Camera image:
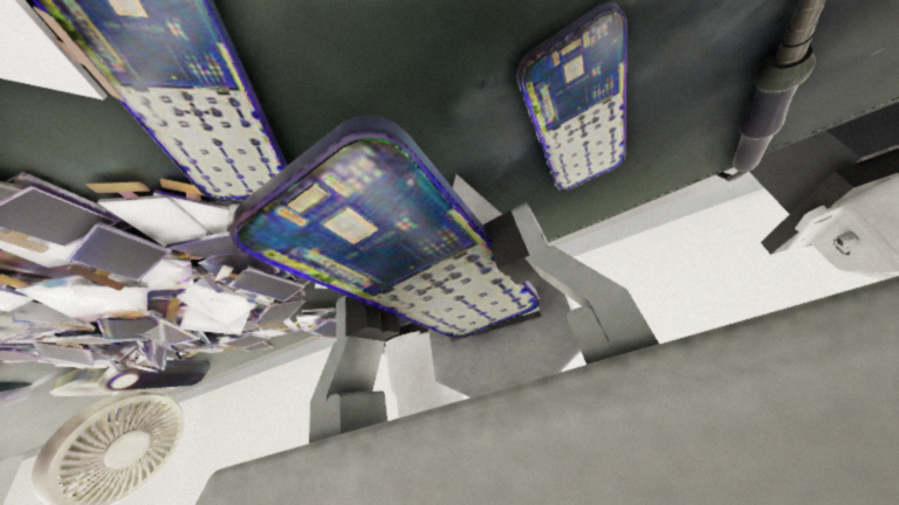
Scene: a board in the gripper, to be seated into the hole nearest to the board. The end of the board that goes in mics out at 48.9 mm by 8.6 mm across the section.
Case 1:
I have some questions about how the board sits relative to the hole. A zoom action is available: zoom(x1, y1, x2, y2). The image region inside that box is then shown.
zoom(210, 55, 660, 505)
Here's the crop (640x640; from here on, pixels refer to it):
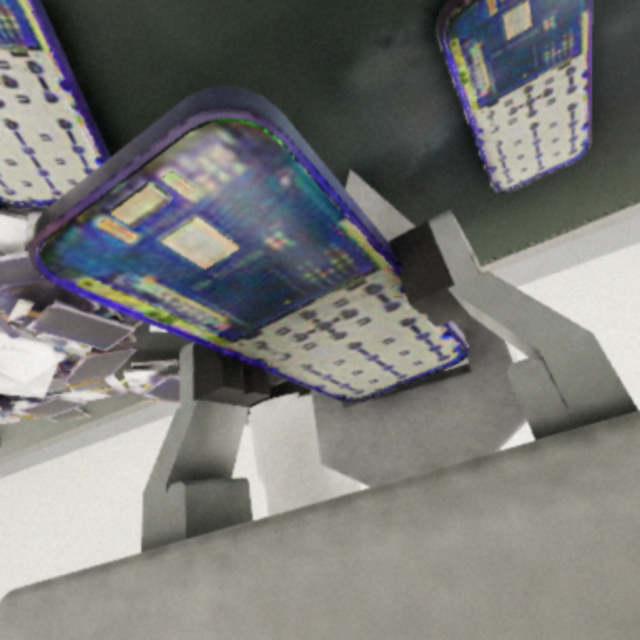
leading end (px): (408,373)
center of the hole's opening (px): (400,378)
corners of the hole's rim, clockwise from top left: (339,383), (462,344), (471,371), (343,408)
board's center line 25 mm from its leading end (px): (377,352)
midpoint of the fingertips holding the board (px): (313,289)
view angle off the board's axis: 26°
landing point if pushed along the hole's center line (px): (410,374)
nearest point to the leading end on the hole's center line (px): (398,377)

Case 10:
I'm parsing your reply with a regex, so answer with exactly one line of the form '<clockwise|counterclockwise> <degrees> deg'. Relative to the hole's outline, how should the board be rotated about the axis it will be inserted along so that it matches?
clockwise 5 deg

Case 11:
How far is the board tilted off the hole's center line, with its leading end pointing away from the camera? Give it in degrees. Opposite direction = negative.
-4

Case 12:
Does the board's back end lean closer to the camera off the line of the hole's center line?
no

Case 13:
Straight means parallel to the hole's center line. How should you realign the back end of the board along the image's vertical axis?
Tilt it down

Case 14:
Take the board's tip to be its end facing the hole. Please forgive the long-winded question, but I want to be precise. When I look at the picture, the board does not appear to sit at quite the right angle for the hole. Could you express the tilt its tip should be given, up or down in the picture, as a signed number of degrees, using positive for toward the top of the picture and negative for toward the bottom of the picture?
+4°

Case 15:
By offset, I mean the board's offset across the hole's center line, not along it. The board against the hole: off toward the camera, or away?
toward the camera

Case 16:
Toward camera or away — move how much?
2.8 mm away from the camera.

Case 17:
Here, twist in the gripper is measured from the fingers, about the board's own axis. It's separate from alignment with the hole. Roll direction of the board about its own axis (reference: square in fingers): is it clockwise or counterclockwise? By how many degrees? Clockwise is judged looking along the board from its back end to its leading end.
1° counterclockwise
